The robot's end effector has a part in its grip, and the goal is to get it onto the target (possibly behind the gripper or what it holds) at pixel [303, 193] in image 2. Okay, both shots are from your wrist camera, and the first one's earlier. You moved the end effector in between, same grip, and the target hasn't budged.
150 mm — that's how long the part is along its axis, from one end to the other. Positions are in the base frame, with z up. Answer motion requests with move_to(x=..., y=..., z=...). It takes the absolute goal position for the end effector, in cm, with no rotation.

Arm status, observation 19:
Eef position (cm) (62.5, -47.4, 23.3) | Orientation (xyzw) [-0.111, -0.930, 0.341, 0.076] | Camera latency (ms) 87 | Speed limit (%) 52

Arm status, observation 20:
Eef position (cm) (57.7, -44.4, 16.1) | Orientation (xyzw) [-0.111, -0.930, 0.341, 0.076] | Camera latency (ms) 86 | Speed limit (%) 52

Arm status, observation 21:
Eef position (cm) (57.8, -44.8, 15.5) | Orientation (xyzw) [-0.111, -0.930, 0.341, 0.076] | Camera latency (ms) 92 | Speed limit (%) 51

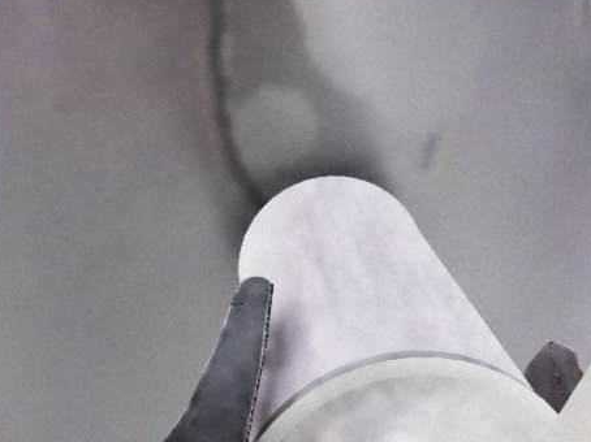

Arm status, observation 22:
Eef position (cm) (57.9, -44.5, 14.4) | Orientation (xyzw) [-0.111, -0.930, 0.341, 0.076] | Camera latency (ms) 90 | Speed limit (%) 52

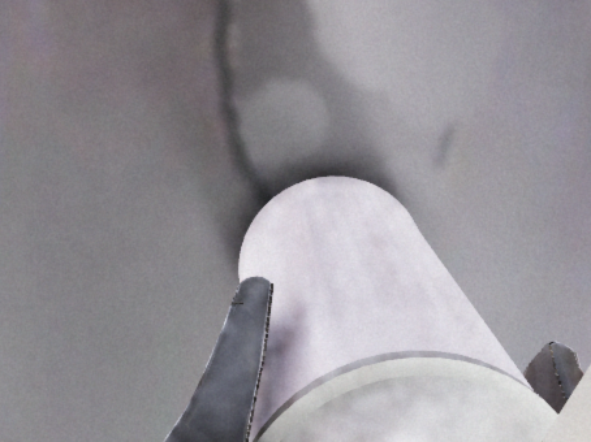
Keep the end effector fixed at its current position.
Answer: move_to(x=57.9, y=-44.5, z=14.4)

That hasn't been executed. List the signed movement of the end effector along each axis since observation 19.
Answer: (-4.6, 2.9, -8.9)

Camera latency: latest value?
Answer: 90 ms

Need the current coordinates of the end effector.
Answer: (57.9, -44.5, 14.4)
